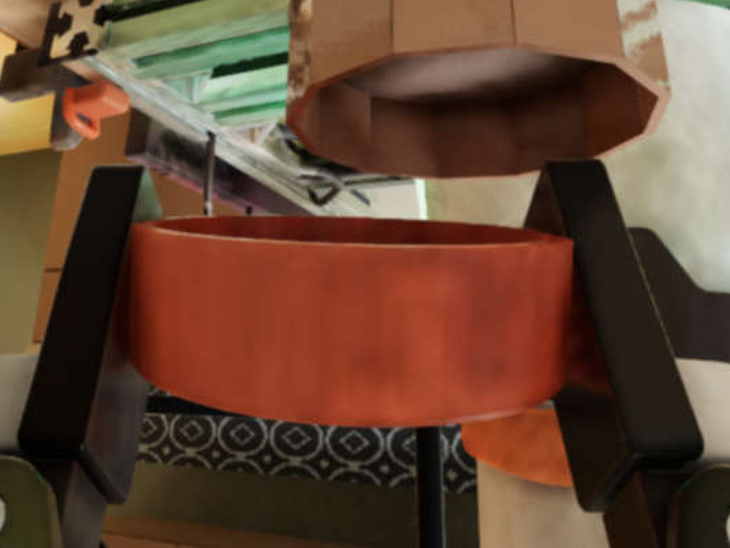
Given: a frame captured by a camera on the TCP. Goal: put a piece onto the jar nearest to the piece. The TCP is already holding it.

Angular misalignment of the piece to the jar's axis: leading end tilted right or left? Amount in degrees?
2° right
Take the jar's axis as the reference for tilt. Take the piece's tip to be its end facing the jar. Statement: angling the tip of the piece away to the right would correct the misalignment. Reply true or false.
false
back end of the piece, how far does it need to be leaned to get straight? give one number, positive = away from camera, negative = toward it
-17°
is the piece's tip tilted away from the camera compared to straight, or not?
no
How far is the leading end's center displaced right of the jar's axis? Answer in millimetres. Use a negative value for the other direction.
-17
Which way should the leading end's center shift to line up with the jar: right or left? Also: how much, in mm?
17 mm right
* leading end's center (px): [346, 225]
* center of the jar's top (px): [467, 127]
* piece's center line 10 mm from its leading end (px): [345, 301]
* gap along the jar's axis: 14 mm
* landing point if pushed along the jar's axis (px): [347, 129]
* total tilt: 17°
